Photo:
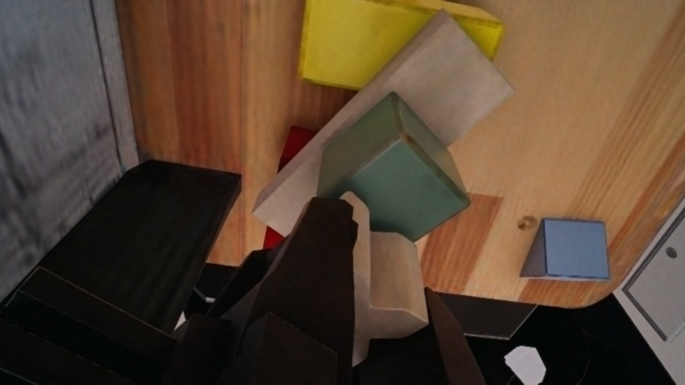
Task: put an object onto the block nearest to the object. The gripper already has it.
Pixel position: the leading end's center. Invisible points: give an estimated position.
[349, 244]

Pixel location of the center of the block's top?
[393, 204]

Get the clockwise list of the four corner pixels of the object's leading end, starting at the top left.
[281, 243], [350, 188], [418, 246], [349, 292]

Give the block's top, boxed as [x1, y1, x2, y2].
[312, 130, 474, 264]

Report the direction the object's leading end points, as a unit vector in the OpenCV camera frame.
[0.05, -0.56, 0.83]

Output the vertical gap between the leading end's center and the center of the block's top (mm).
6.6 mm

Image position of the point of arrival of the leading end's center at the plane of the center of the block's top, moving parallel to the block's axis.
[350, 228]

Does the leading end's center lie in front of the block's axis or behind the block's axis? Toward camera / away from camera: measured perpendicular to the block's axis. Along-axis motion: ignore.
behind

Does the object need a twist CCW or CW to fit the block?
It needs a 2° twist CW.

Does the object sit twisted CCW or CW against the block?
It sits twisted 2° CCW.
